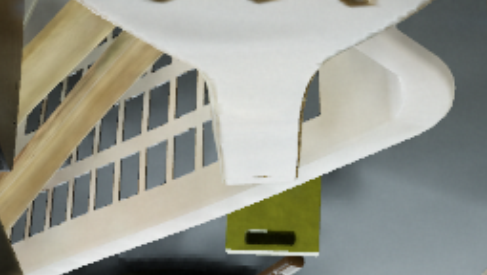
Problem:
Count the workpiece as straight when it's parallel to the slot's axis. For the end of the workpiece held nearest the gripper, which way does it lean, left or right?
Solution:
right
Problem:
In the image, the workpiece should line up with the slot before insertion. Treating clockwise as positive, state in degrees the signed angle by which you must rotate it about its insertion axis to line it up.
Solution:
+5°
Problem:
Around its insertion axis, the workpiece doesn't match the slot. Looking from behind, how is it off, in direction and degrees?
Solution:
Counter-clockwise by 5°
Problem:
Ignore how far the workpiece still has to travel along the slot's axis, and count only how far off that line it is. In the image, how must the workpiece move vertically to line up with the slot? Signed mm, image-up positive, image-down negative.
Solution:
-6 mm
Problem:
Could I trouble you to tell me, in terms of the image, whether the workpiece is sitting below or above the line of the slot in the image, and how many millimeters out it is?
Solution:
Above, 6 mm
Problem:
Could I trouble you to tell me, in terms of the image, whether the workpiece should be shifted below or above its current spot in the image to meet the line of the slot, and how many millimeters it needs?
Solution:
Below, 6 mm
